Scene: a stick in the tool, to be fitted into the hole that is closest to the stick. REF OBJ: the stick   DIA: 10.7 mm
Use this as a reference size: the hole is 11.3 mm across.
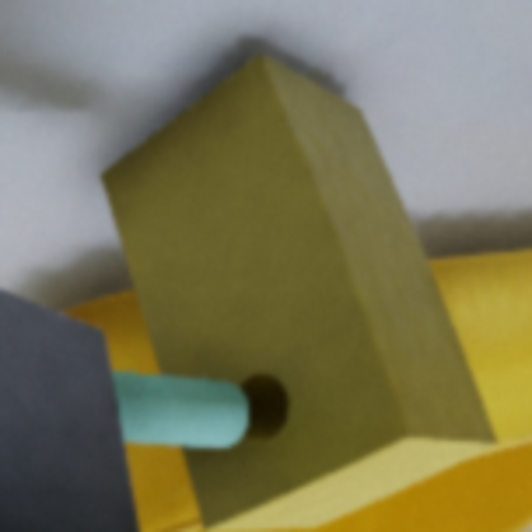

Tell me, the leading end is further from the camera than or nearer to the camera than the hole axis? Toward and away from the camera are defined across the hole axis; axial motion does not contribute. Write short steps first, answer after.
Leading end at (224, 414), hole at (260, 407)
Gap along the axis ≈ 7.1 mm
Pushed straight in, it lands at (249, 417)
Its miss has a component of 9.6 px further from the camera
Scale that way ≈ 4.91 px/mm
Offset = 9.6 / 4.91 = 2.0 mm
=> Further
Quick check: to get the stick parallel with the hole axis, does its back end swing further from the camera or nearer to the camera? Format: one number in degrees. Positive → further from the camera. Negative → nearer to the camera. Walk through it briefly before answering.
If it were straight, the stick would be seen about 36° from end-on
It's seen about 40° from end-on
Its back end leans 40 - 36 = 4° further from the camera, so its leading end points nearer to the camera
=> -4
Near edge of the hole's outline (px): (288, 410)
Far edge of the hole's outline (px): (232, 404)
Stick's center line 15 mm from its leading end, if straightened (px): (166, 409)
